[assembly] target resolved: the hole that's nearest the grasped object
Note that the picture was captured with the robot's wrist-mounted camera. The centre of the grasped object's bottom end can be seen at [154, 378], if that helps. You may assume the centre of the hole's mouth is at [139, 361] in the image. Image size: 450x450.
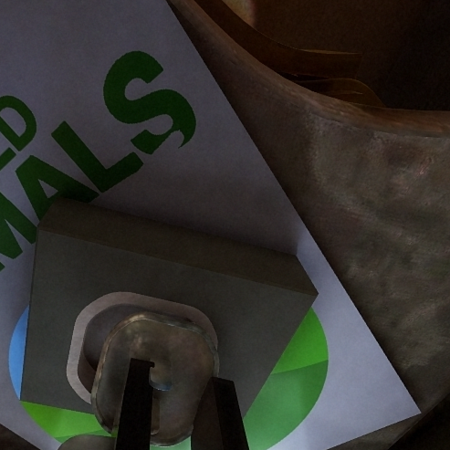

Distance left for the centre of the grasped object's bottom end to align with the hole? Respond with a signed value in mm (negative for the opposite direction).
4.8
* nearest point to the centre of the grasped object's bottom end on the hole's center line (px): [138, 378]
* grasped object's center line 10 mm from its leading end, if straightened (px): [153, 405]
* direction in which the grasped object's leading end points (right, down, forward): [0.00, -0.21, 0.98]
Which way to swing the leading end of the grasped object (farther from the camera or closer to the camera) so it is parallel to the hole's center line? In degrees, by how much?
20.2 degrees closer
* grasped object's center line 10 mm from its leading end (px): [154, 395]
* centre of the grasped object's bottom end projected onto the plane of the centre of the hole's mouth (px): [155, 361]
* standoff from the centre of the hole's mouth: 7.0 mm
